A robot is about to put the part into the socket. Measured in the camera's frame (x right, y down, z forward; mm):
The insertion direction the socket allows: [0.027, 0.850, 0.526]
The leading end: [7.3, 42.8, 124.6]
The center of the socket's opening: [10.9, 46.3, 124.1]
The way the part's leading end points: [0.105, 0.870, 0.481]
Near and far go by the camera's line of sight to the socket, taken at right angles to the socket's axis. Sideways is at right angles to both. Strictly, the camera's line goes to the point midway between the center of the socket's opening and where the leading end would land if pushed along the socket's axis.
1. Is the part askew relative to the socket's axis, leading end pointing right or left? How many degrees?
right, 5°

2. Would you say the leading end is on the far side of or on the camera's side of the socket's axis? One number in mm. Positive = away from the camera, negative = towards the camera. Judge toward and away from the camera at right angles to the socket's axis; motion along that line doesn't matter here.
2.0

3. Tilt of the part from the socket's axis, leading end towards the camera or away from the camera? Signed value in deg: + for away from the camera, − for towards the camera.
-2

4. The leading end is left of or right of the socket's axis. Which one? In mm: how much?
left, 3.6 mm
